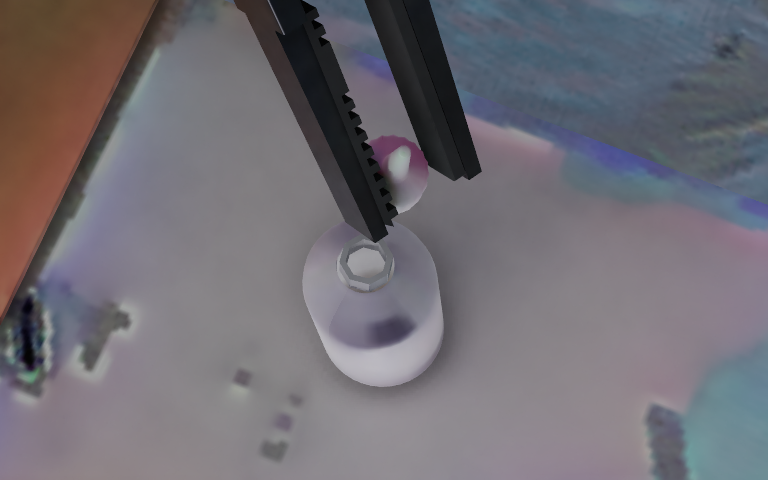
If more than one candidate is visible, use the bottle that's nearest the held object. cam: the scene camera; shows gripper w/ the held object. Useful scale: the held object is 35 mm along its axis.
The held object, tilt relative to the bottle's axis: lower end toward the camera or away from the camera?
Away
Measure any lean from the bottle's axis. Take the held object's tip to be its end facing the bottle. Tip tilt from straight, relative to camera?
11° away from the camera.
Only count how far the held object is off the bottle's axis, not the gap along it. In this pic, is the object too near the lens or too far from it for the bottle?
Too far
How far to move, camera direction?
7.7 mm toward the camera.
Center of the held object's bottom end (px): (388, 178)
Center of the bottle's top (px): (366, 258)
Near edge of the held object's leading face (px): (385, 215)
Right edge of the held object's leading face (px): (425, 181)
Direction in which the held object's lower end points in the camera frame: [-0.10, 0.13, 0.99]
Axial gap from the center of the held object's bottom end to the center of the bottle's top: 34.4 mm
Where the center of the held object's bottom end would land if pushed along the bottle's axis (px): (384, 229)
